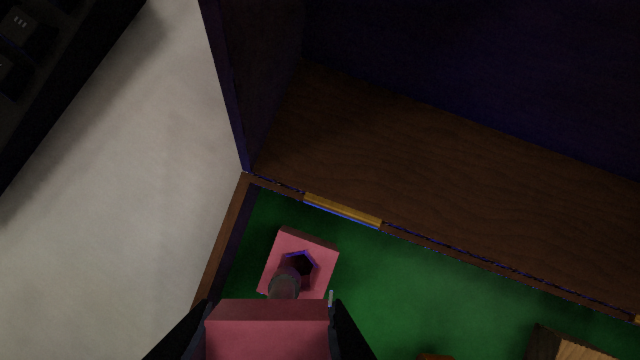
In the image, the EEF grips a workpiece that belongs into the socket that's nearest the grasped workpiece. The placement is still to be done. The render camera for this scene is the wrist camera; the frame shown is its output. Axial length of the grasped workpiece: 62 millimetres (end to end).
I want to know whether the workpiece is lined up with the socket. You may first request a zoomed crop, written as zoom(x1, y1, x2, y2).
zoom(220, 230, 340, 350)
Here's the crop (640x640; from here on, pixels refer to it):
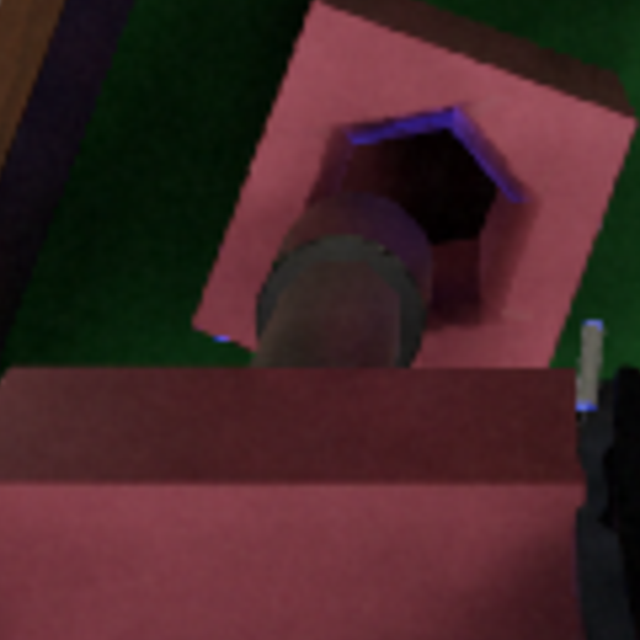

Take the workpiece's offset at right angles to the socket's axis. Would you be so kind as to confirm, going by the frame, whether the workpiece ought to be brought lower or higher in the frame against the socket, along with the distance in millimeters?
Higher, 2.8 mm

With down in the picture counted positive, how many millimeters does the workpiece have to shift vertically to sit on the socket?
-2.8 mm

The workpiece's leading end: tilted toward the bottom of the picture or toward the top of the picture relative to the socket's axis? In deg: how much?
Up, 1°
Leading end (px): [355, 269]
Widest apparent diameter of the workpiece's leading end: 156 px
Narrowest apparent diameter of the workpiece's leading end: 154 px
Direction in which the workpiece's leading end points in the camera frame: [-0.01, 0.00, 1.00]

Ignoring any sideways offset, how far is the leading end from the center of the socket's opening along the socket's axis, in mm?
Unclear when looking along the axis: roughly 0 to 11 mm. A side view would settle it.
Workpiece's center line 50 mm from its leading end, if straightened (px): [290, 491]
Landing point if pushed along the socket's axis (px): [357, 263]
